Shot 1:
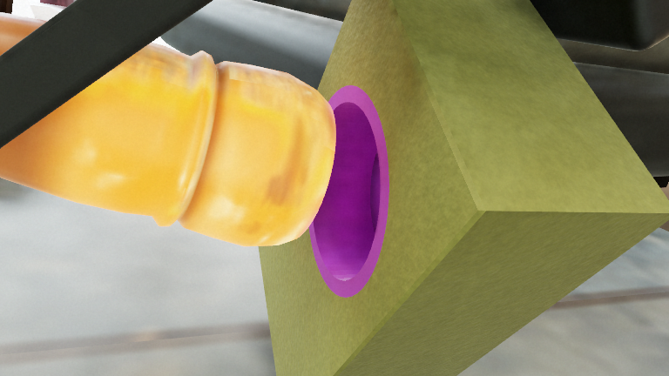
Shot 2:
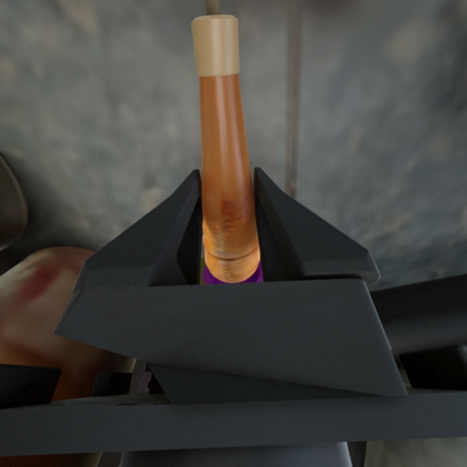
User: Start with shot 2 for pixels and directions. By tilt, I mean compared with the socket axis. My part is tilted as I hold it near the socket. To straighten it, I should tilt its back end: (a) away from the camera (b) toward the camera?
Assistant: a

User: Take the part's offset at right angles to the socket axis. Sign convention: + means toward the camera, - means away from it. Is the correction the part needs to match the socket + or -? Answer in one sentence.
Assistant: The correction is -.

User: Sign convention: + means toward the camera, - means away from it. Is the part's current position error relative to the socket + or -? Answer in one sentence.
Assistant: The error is +.
